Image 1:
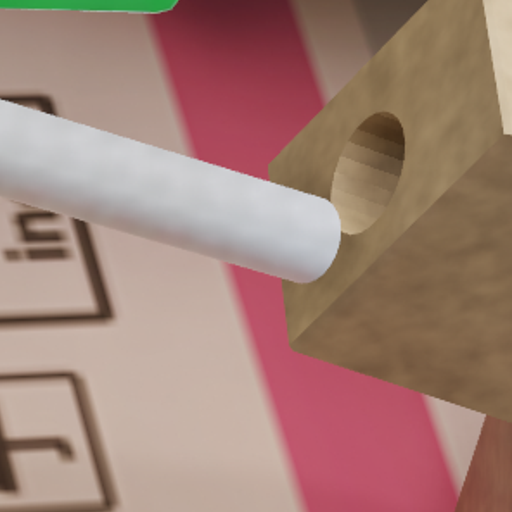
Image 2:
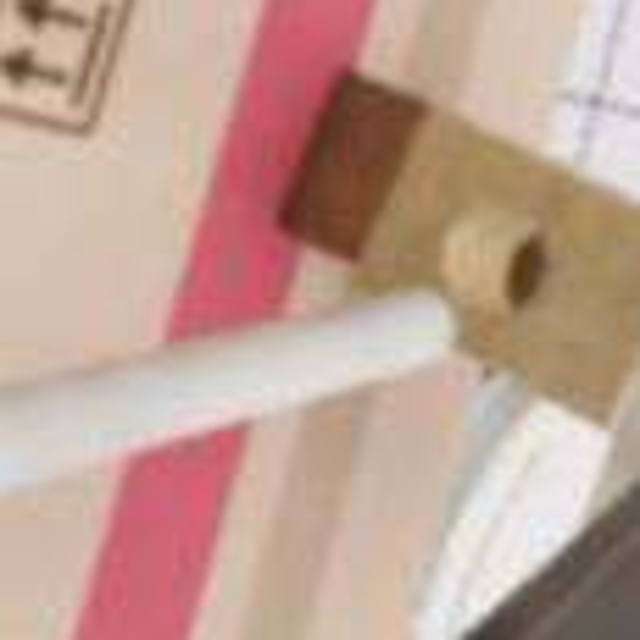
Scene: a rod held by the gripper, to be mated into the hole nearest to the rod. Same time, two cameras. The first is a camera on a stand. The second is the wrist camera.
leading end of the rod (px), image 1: (309,240)
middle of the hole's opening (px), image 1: (367,172)
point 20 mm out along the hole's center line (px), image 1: (166,101)
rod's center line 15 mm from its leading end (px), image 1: (175,200)
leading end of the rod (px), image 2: (418,325)
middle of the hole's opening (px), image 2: (493,260)
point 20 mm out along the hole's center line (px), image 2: (404,230)
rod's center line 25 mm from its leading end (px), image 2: (307,355)
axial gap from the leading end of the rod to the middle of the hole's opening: 6 mm
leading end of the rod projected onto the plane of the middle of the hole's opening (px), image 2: (444,333)
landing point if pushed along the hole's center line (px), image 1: (368,260)
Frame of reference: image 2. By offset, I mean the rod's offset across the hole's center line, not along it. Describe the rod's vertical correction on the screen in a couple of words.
Move it up
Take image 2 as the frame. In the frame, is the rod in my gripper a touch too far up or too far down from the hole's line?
down
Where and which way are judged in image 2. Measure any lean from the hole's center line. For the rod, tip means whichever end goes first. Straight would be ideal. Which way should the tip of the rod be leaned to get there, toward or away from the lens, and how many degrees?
Toward the lens, 6°
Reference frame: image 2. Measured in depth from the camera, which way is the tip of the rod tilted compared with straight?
Away from the camera
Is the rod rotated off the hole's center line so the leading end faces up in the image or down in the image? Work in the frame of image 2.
up
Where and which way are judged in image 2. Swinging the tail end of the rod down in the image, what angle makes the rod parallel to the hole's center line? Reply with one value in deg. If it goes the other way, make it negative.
-11
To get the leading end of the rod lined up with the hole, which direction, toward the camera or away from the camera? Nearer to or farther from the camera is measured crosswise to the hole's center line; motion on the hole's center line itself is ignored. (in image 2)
toward
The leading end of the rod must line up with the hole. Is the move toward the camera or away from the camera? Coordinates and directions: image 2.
toward
